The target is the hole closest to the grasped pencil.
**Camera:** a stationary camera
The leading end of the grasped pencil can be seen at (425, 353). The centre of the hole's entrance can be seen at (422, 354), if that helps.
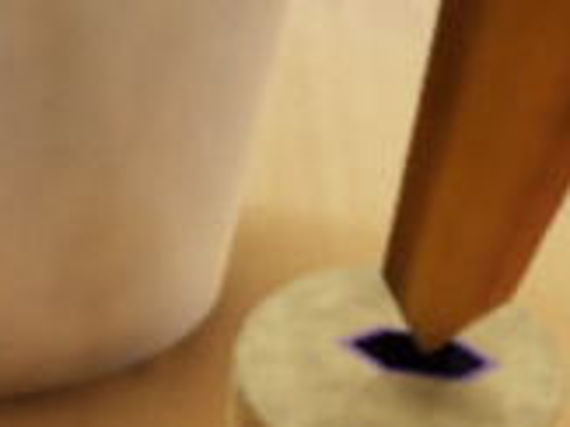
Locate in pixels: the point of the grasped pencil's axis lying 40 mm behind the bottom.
(513, 116)

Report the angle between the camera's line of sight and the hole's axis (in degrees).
45°

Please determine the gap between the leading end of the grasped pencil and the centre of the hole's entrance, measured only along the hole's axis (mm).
0 mm

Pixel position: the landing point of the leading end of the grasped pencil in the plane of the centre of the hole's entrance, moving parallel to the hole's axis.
(424, 355)

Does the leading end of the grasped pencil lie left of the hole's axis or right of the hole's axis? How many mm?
0 mm

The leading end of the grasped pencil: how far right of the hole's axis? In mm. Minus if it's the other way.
0

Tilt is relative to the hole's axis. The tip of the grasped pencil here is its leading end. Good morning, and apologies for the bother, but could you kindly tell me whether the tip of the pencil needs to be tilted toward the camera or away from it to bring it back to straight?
Toward

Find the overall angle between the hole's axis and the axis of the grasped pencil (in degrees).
19°
